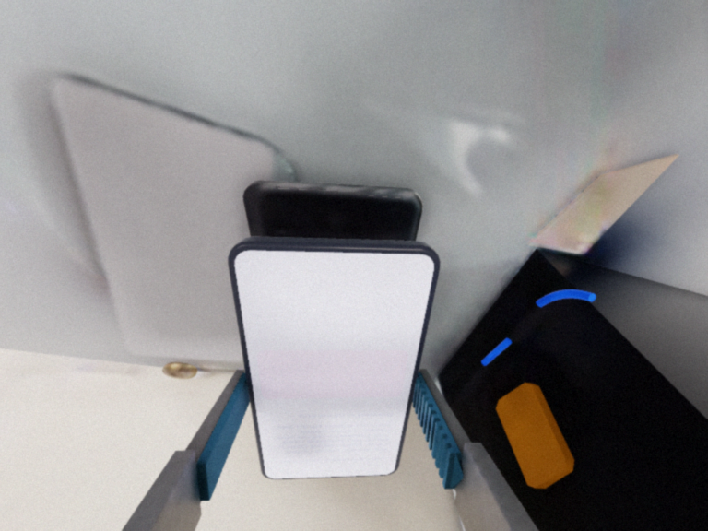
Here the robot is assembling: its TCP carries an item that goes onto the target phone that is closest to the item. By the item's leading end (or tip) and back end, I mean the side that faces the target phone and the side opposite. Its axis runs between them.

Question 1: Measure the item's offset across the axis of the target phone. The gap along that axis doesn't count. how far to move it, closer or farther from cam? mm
farther, 4.2 mm

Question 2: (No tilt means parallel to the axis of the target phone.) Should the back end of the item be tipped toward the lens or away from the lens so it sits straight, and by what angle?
Away from the lens, 11.6°

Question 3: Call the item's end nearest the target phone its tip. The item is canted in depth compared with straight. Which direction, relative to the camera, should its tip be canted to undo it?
Toward the camera
